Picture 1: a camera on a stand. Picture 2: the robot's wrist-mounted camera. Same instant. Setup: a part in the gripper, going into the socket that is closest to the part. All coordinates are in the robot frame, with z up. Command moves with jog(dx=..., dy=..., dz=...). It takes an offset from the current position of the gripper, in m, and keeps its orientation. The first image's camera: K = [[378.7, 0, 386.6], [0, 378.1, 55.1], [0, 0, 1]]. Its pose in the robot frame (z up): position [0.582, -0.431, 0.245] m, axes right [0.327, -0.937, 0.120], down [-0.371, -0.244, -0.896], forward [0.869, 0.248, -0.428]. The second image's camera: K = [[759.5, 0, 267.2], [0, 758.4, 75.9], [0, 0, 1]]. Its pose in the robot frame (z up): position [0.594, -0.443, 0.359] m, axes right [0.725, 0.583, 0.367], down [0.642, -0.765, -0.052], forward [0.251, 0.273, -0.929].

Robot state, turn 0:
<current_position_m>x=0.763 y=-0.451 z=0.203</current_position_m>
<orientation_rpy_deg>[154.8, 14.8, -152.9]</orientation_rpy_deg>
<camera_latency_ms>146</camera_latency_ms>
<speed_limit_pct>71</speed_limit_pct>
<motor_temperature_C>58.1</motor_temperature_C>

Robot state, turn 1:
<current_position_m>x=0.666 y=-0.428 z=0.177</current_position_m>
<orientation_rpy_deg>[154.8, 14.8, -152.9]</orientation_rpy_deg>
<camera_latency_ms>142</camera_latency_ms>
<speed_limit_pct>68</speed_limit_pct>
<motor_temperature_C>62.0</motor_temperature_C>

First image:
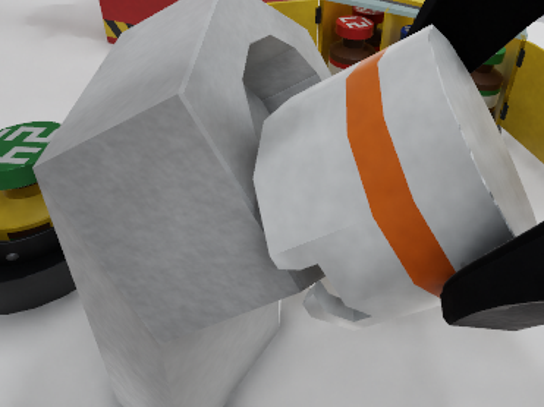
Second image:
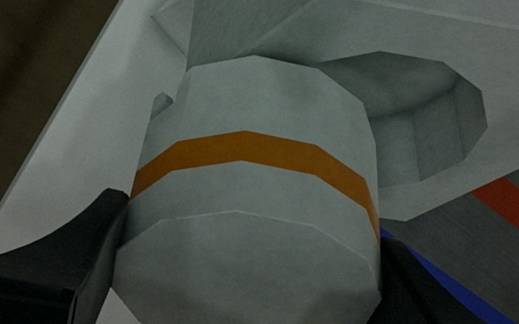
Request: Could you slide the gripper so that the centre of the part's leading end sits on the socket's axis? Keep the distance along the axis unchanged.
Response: jog(dx=0.026, dy=0.017, dz=0.010)

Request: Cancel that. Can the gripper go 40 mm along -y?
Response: jog(dx=0.000, dy=-0.040, dz=0.000)
